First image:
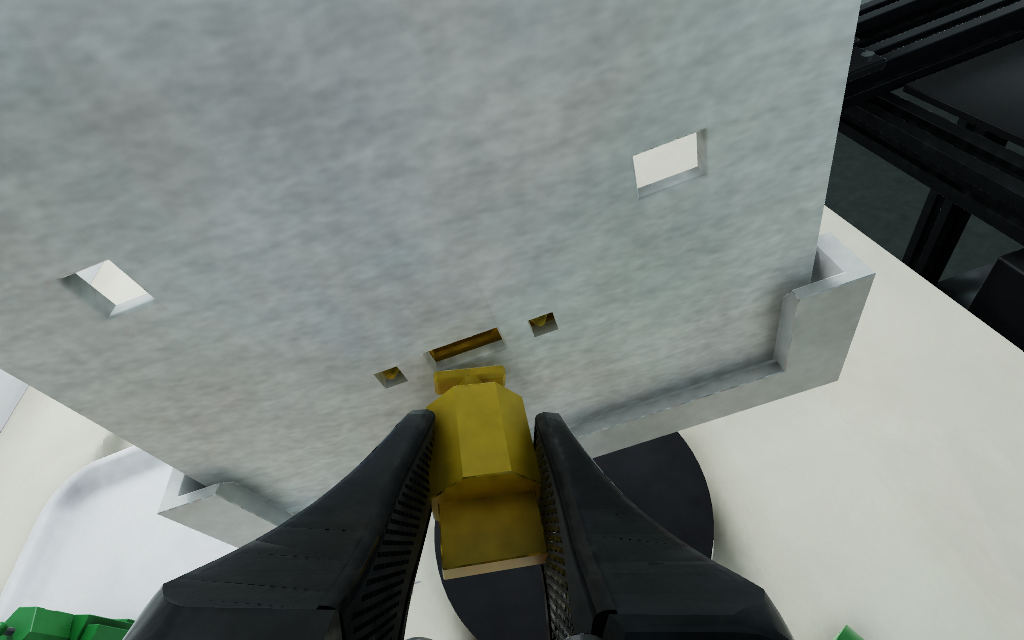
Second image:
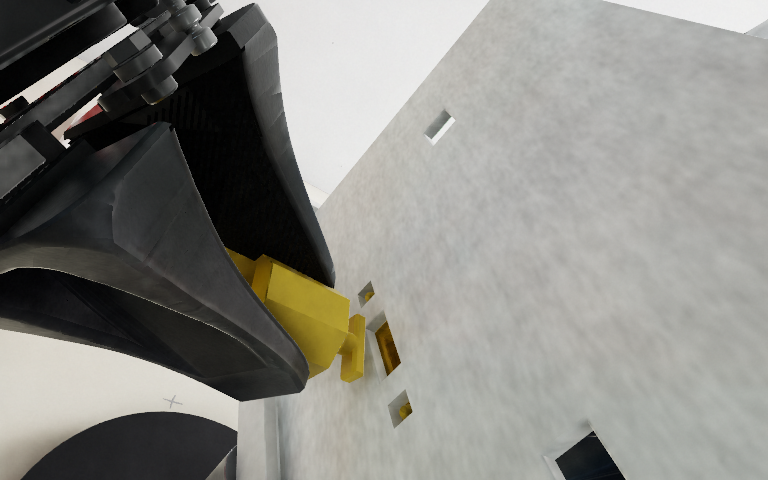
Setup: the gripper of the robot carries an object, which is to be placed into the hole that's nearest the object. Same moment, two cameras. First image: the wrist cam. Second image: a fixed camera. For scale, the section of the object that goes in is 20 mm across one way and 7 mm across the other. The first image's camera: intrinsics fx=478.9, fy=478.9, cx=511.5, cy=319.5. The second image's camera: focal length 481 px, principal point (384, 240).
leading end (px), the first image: (469, 373)
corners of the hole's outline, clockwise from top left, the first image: (423, 354), (496, 329), (506, 349), (436, 373)
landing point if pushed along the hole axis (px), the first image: (468, 366)
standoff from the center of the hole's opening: 3 mm
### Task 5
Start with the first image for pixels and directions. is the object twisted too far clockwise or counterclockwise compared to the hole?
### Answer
clockwise
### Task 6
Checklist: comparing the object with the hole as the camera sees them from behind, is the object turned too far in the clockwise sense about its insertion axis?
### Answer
Yes
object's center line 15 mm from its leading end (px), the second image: (318, 332)
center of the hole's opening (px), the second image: (380, 343)
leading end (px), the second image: (359, 349)
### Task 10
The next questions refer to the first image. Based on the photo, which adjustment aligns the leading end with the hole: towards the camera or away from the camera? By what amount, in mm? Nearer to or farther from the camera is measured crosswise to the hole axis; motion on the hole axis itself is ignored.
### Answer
6 mm towards
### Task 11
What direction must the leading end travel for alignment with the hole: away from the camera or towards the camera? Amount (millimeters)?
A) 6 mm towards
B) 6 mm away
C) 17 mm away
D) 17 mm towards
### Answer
A
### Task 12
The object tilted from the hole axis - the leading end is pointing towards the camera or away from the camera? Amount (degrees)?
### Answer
0.9 degrees towards
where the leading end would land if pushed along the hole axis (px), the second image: (366, 352)
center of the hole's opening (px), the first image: (465, 351)
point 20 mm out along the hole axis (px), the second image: (326, 318)
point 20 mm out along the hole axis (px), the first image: (473, 409)
